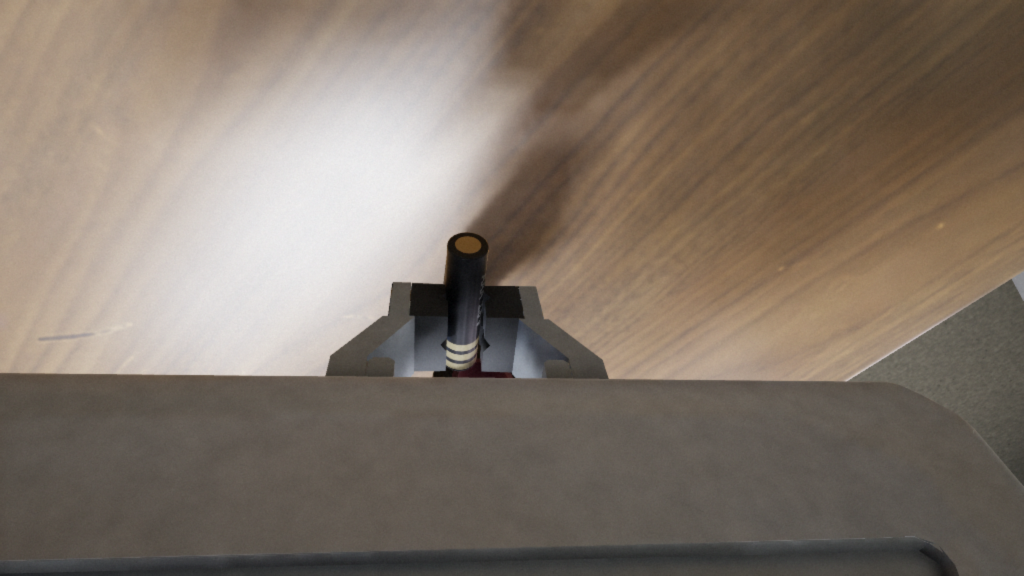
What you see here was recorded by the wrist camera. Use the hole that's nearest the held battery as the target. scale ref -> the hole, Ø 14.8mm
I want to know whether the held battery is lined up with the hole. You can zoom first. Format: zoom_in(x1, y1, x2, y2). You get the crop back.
zoom_in(310, 230, 540, 460)
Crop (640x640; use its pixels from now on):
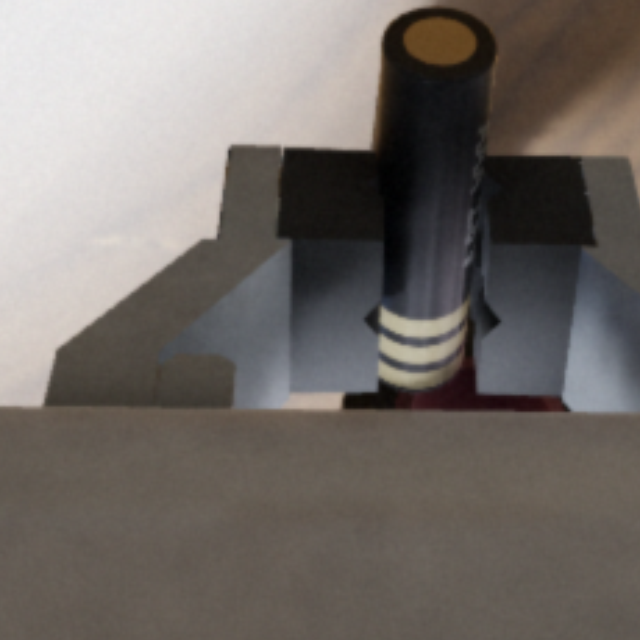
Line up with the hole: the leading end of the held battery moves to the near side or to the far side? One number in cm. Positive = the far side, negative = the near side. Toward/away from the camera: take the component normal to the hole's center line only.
-0.3
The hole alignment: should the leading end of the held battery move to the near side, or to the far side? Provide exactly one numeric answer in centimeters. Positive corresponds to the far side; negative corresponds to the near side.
-0.3
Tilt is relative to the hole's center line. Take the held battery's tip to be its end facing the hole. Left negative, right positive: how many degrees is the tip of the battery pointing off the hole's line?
2°
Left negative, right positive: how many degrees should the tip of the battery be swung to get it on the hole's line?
-2°
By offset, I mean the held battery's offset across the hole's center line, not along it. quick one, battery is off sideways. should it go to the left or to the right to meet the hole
to the right
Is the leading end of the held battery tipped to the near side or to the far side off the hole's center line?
Far side
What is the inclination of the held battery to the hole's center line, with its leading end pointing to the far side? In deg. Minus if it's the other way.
+10
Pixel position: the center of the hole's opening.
(481, 415)
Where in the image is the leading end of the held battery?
(413, 362)
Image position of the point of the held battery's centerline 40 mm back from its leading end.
(436, 79)
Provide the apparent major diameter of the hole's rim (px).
141 px
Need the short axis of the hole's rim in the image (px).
95 px
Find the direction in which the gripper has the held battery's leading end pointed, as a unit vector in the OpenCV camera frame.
[-0.11, 0.71, 0.69]
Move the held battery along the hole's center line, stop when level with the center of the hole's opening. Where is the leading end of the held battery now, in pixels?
(411, 382)
